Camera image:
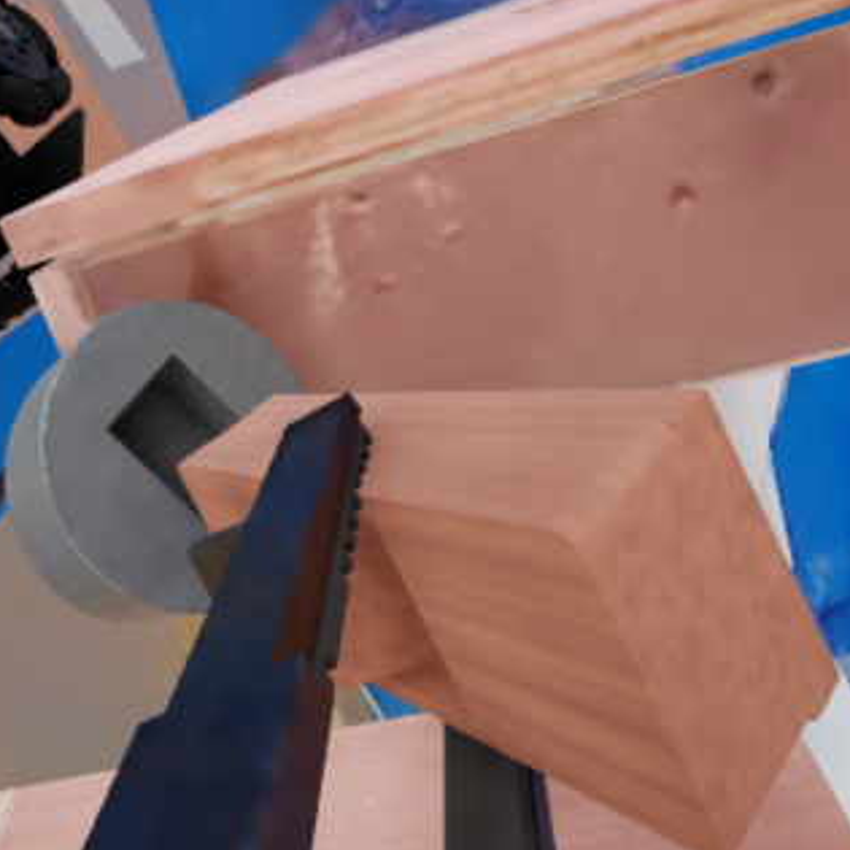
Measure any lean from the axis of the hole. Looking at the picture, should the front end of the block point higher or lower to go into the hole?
lower
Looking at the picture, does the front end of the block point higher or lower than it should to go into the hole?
higher
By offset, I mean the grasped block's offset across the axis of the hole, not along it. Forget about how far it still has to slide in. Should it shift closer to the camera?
No
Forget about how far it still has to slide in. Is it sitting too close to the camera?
Yes
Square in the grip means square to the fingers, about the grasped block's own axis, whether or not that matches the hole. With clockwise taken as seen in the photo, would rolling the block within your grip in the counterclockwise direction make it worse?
No
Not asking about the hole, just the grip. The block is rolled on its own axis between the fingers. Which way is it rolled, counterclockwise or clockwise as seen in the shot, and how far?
Clockwise, 9.7°
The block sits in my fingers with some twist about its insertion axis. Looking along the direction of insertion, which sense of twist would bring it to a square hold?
Counterclockwise
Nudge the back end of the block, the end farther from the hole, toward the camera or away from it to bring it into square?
Away from it
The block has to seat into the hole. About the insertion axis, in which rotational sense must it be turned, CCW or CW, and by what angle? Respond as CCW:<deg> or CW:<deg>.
CCW:14.9
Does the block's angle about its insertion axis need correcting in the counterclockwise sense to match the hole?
Yes.
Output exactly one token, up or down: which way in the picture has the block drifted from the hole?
down
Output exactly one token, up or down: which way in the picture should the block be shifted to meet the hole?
up
